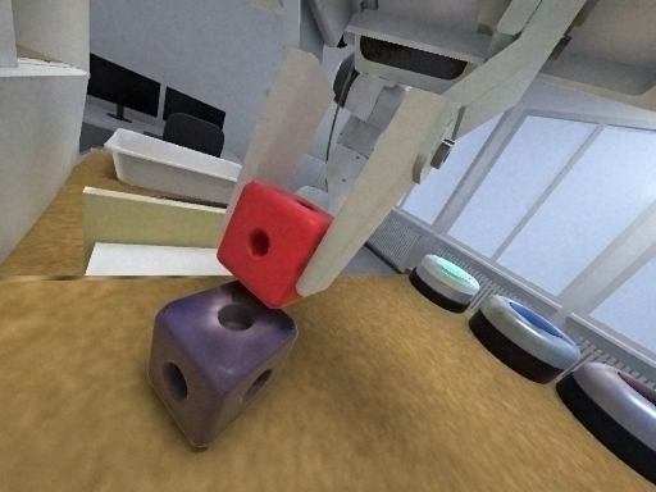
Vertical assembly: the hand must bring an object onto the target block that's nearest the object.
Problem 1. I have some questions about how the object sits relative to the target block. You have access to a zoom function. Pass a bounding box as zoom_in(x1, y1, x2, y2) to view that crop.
zoom_in(100, 180, 350, 430)
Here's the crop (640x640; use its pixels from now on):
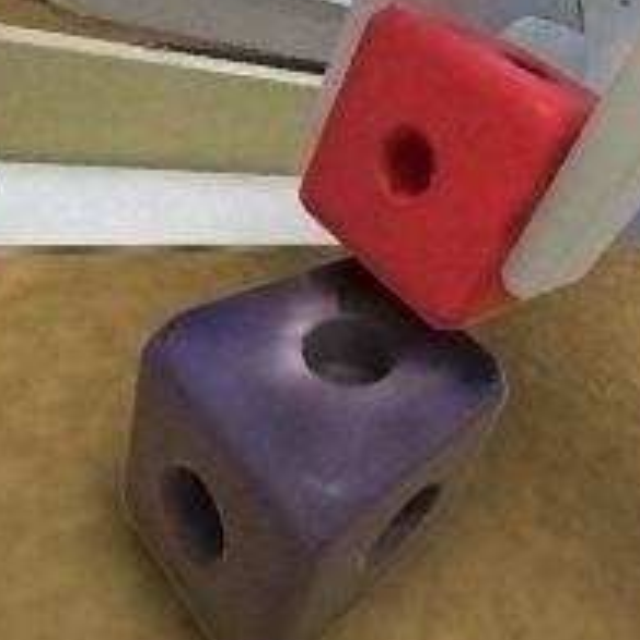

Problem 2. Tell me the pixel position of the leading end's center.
(437, 251)

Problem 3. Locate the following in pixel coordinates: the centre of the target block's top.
(353, 347)

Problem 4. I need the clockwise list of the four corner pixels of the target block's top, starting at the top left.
(144, 316), (373, 243), (520, 371), (318, 526)

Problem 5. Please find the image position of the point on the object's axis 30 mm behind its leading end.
(519, 86)

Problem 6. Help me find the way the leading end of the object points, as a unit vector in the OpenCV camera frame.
[-0.47, 0.85, 0.24]

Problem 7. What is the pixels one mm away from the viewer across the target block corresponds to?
5.9

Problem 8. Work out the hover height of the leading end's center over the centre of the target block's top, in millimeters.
5 mm

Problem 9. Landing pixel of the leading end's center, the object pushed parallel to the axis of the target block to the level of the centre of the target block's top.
(428, 273)

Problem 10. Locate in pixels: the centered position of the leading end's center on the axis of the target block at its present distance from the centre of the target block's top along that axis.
(362, 320)

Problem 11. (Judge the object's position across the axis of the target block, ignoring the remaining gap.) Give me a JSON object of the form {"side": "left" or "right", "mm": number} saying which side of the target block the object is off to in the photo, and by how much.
{"side": "right", "mm": 6}

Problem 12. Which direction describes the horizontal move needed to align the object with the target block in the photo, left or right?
Left

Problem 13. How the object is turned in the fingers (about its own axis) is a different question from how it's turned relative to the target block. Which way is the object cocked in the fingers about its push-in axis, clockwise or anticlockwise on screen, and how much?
clockwise, 2°

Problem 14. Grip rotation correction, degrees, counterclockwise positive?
+2°

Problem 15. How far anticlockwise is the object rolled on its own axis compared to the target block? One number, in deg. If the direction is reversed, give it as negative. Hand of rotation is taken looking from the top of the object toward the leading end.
-1

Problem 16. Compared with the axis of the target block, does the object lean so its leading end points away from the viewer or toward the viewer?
Toward

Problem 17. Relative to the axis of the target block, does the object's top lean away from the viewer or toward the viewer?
Away

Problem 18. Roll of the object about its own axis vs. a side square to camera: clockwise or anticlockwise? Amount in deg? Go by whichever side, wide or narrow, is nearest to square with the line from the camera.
Clockwise, 32°

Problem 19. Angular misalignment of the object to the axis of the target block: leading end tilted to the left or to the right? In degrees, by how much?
Left, 5°

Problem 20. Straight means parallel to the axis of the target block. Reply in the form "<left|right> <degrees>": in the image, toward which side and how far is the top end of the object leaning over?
right 5

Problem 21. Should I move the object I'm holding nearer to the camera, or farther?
I should move it nearer.
